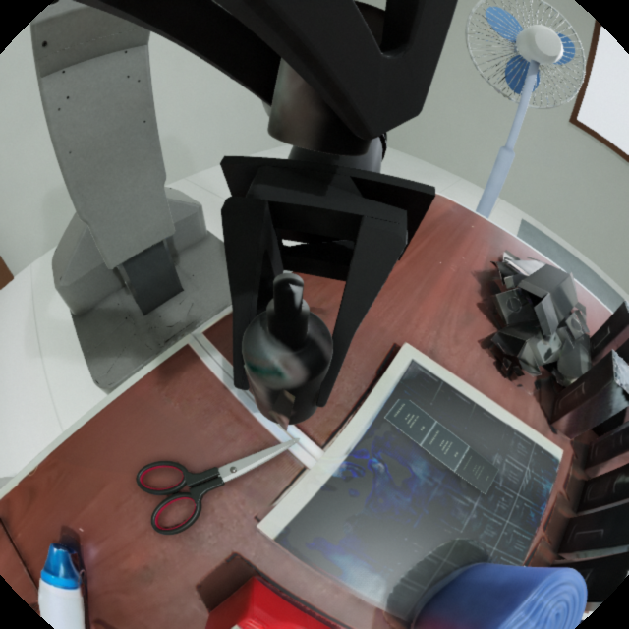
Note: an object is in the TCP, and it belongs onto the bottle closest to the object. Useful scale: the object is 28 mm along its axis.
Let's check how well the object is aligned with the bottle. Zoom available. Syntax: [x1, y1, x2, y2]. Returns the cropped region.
[210, 60, 490, 340]
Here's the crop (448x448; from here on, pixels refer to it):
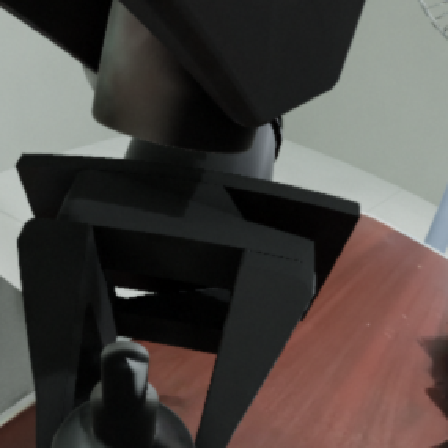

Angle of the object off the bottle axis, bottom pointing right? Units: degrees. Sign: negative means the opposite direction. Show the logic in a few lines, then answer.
Bottom at (171, 128)
10 mm back along its center line: (190, 56)
If it were straight, that would be at (178, 54)
The difference has a component of 12.4 px right
At about 8.41 px/mm, that's 12.4 / 8.41 = 1.5 mm
Its upper end leans asin(1.5 / 10) = 9° that way, so its bottom points left
So: -9

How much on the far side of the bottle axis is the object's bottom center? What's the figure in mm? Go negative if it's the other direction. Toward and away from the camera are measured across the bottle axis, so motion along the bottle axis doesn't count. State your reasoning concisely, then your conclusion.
Bottom at (171, 128), bottle at (124, 356)
Gap along the axis ≈ 42.0 mm
Pushed straight on, it lands at (154, 359)
Its miss has a component of 1.8 px towards the camera
Scale that way ≈ 3.82 px/mm
Offset = 1.8 / 3.82 = 0.5 mm
So: -0.5

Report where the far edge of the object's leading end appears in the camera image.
(169, 113)

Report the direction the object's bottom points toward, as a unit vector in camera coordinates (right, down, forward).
[-0.21, 0.65, 0.73]

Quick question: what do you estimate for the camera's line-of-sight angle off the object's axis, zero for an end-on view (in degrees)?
78
